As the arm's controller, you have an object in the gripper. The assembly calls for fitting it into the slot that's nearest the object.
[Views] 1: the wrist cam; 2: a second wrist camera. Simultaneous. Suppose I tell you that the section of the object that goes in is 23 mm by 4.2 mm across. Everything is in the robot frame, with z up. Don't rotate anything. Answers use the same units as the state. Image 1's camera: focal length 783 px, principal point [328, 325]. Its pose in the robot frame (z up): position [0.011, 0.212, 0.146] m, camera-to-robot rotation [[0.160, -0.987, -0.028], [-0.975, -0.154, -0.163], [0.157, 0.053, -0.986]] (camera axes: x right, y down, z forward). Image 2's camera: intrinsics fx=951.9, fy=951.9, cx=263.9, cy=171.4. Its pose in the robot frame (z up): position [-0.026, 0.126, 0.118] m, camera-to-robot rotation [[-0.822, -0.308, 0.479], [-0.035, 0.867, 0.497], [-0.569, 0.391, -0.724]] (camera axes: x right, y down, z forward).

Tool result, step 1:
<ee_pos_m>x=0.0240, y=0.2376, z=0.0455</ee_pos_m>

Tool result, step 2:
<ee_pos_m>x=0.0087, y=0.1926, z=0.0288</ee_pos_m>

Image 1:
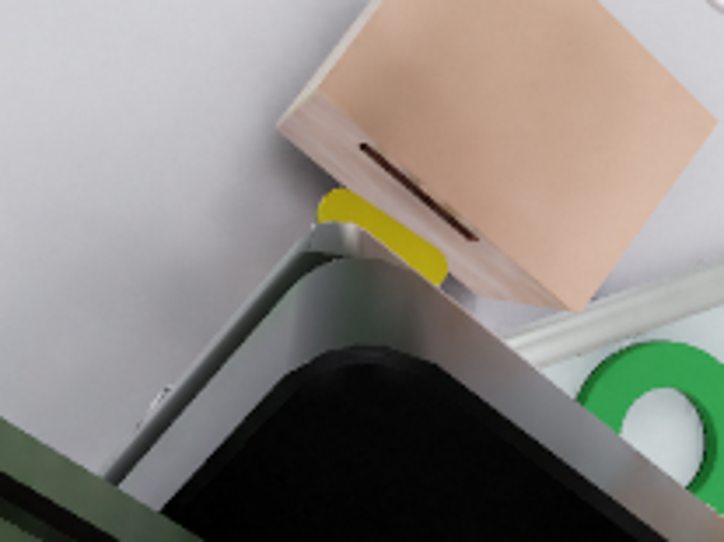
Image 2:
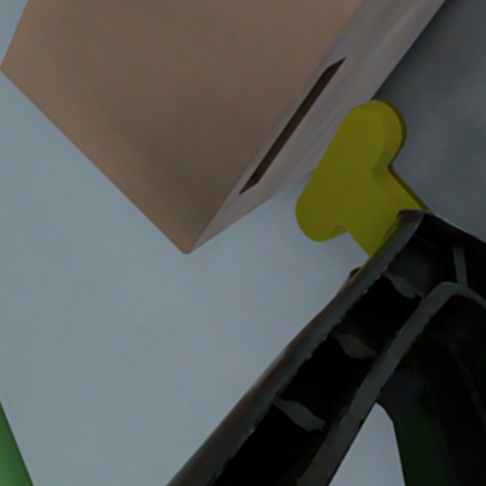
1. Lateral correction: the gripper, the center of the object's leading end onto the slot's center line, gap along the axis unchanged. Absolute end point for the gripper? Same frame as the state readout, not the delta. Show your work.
Now at x=0.0087, y=0.1926, z=0.0288
Move by x=0.0000, y=0.0000, z=0.0021
x: 0.0087 + 0.0000 = 0.0087
y: 0.1926 + 0.0000 = 0.1926
z: 0.0288 + 0.0021 = 0.0309
So: x=0.0087, y=0.1926, z=0.0309

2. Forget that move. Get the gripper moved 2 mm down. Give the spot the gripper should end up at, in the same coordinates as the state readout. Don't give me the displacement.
x=0.0087, y=0.1926, z=0.0268

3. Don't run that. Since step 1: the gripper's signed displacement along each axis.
x=-0.0153, y=-0.0450, z=-0.0167
